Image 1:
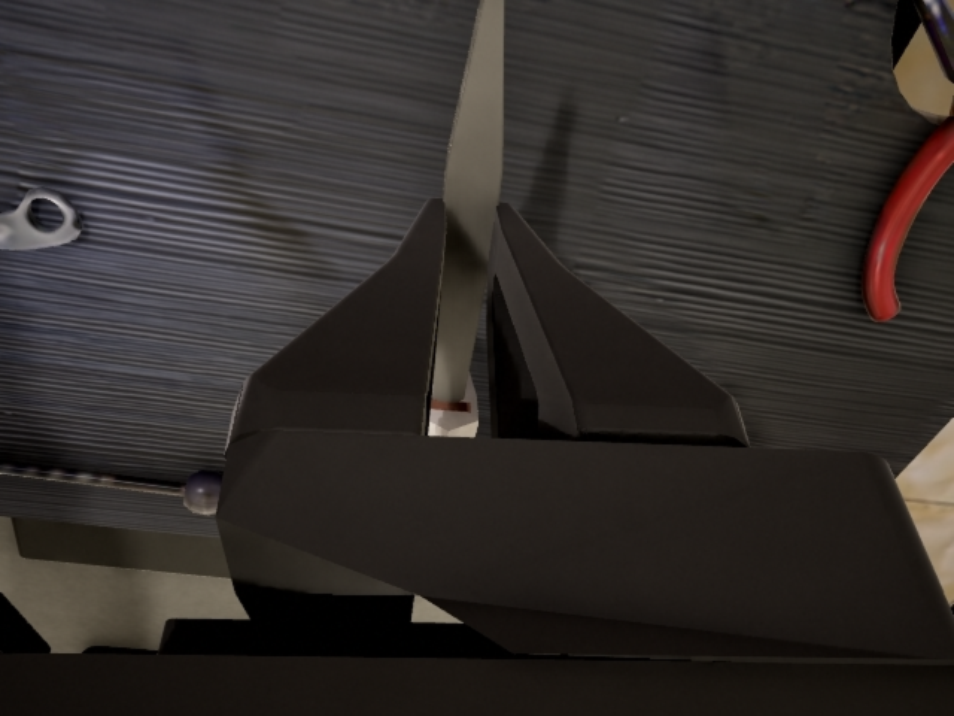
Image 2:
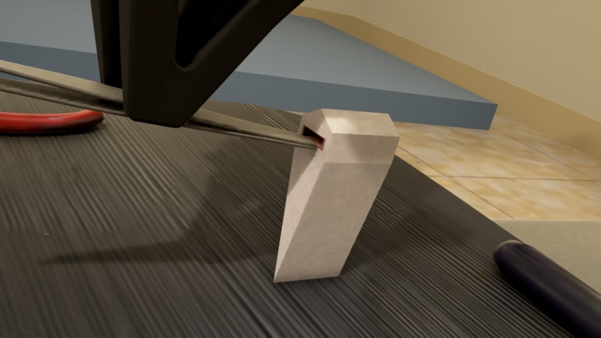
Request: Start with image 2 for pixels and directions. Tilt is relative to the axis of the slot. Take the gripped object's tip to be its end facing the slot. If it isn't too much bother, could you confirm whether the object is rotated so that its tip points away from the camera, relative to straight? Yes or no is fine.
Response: Yes
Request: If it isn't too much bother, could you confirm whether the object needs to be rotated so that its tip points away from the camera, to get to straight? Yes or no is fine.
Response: No
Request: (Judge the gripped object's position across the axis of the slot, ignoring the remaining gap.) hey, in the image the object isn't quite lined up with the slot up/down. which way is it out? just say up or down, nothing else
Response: down
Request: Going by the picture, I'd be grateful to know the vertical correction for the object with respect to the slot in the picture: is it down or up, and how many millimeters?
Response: Up, 1.6 mm
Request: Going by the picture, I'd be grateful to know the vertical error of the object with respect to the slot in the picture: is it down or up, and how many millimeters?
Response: Down, 1.6 mm
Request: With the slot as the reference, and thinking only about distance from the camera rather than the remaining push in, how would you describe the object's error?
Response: Further from the camera than the target
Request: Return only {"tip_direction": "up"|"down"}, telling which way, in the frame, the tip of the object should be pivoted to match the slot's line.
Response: {"tip_direction": "up"}
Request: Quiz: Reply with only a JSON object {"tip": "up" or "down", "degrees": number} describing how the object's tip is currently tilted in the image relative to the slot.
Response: {"tip": "down", "degrees": 7}
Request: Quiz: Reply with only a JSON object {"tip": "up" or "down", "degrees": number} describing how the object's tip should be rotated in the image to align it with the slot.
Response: {"tip": "up", "degrees": 7}
